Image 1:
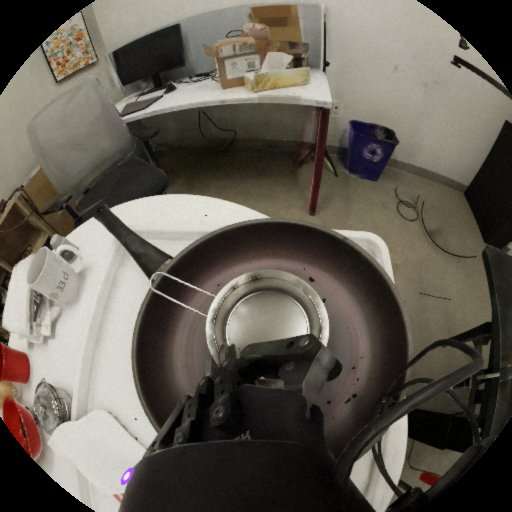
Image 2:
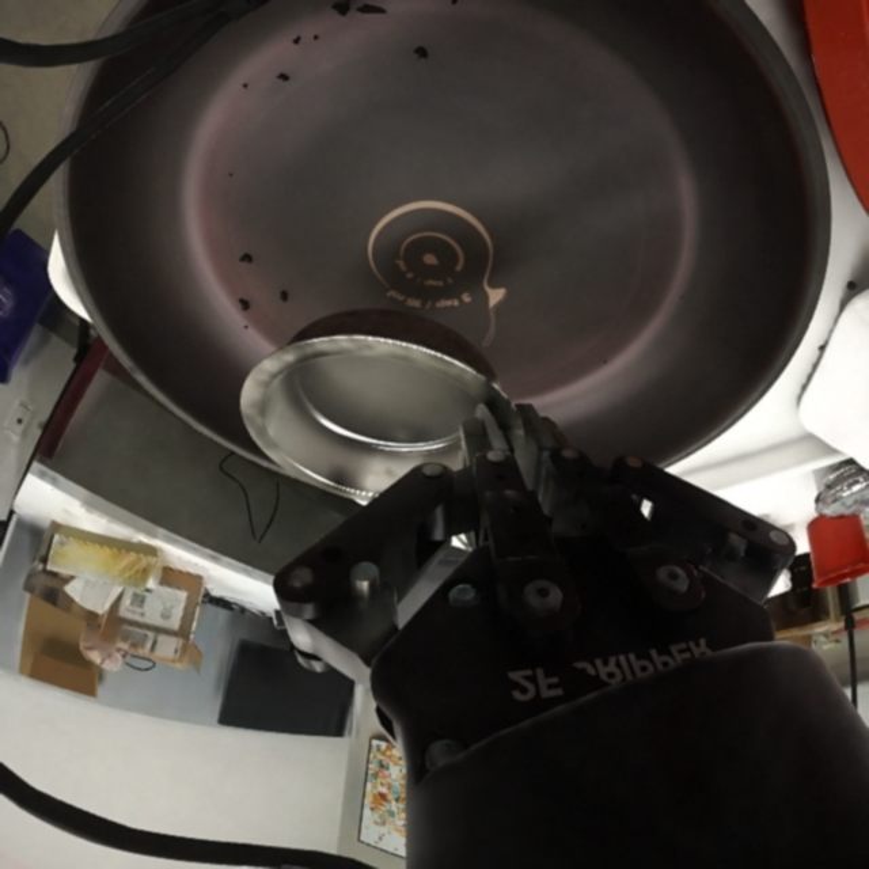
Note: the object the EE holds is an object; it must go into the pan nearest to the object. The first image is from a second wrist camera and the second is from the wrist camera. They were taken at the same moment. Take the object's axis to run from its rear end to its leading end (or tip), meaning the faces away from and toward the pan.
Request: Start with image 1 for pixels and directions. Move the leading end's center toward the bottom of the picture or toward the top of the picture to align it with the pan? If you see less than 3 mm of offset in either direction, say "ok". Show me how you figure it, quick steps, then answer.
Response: Leading end at (267, 330), pan at (270, 347)
Gap along the axis ≈ 11.0 mm
Pushed straight in, it lands at (268, 332)
Its miss has a component of 14.7 px toward the top of the picture
Scale that way ≈ 1.01 px/mm
Offset = 14.7 / 1.01 = 14.6 mm
So: down
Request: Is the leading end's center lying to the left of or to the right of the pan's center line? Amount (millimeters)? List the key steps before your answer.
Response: Leading end at (267, 330), pan at (270, 347)
Gap along the axis ≈ 11.0 mm
Pushed straight in, it lands at (268, 332)
Its miss has a component of 1.8 px to the left
Scale that way ≈ 1.05 px/mm
Offset = 1.8 / 1.05 = 1.7 mm
So: 1.7 mm left
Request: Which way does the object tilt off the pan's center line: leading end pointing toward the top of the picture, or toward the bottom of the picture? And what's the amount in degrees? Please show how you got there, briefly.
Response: Leading end at (267, 330)
20 mm back along its center line: (267, 327)
If it were straight, that would be at (266, 326)
The difference has a component of 1.0 px toward the bottom of the picture
At about 1.18 px/mm, that's 1.0 / 1.18 = 0.8 mm
Its rear end leans asin(0.8 / 20) = 2° that way, so its leading end points toward the top of the picture
So: 2° up
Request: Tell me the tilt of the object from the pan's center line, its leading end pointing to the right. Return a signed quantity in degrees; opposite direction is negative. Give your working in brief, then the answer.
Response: Leading end at (267, 330)
20 mm back along its center line: (267, 327)
If it were straight, that would be at (266, 326)
The difference has a component of 0.8 px to the right
At about 1.22 px/mm, that's 0.8 / 1.22 = 0.7 mm
Its rear end leans asin(0.7 / 20) = 2° that way, so its leading end points to the left
So: -2
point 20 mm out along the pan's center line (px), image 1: (269, 345)
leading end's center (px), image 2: (389, 388)
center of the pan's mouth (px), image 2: (413, 348)
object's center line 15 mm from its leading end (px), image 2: (382, 419)
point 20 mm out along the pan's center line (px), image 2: (406, 390)
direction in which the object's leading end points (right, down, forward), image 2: [0.10, -0.82, 0.57]
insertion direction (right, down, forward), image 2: [0.10, -0.85, 0.52]
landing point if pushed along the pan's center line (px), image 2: (393, 366)
